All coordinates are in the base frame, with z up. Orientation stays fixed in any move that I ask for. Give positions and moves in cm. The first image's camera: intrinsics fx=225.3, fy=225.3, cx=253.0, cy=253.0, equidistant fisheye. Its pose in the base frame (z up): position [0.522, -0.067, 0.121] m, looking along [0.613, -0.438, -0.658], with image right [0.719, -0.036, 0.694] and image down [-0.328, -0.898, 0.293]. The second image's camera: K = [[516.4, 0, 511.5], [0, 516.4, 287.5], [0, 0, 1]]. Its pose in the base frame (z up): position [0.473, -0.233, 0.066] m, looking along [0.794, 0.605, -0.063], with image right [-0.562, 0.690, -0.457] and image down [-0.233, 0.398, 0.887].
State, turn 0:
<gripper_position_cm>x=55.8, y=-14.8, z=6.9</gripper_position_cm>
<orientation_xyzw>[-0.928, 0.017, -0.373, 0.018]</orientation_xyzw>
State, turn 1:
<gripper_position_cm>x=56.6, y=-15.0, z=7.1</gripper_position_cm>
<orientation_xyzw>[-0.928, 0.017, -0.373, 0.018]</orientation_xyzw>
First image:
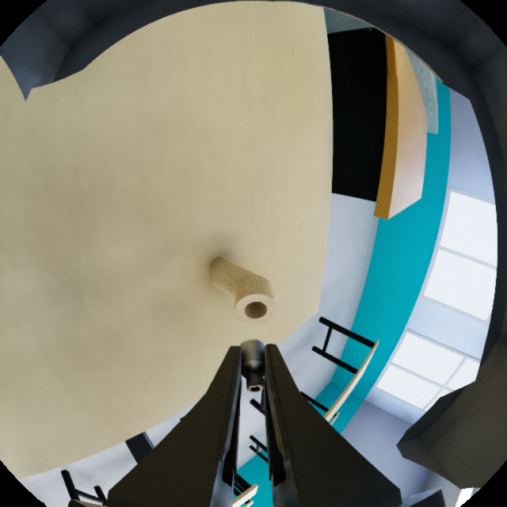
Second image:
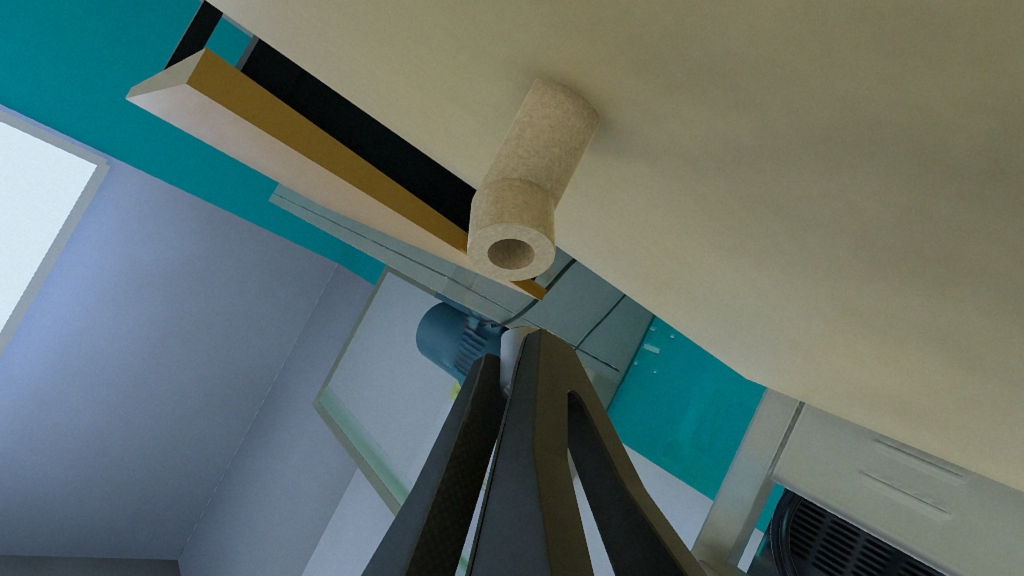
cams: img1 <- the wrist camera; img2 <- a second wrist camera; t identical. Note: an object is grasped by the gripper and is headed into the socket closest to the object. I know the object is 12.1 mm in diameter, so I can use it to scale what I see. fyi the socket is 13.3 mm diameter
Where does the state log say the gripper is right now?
x=56.6, y=-15.0, z=7.1

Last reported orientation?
[-0.928, 0.017, -0.373, 0.018]

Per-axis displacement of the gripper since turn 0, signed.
x=0.8, y=-0.2, z=0.2
